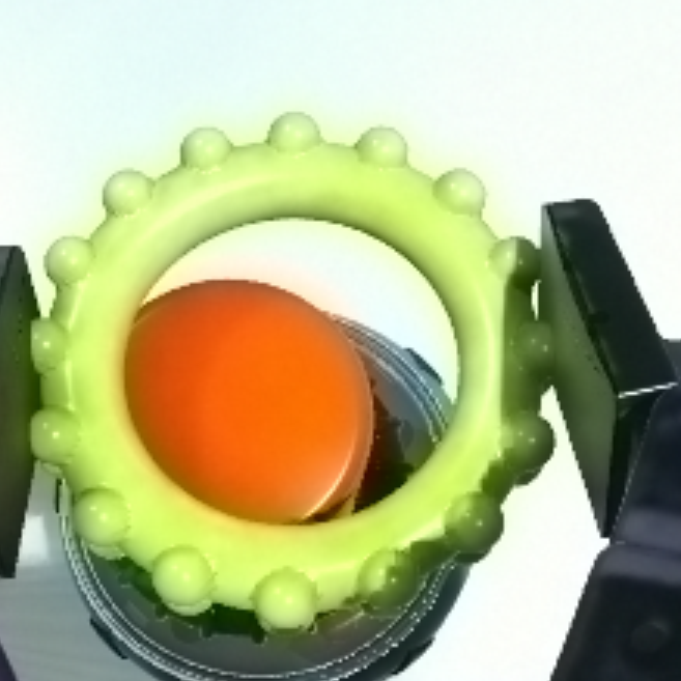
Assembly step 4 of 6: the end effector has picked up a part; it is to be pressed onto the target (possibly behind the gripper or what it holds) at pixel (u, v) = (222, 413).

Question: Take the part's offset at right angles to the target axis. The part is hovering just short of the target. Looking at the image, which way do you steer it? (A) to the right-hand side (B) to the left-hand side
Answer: B
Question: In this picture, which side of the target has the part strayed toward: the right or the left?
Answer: It has strayed toward the right.
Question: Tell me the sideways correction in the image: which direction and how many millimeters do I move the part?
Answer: Left, 9.6 mm
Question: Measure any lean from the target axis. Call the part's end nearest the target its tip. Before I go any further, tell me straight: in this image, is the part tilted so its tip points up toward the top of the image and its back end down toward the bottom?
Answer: No
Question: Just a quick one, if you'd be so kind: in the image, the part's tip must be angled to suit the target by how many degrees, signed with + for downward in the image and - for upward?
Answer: -5.1°
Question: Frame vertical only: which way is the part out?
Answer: Toward the top
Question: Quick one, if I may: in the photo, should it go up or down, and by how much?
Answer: Down, 2.9 mm
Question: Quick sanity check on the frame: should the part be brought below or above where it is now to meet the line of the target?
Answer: Below
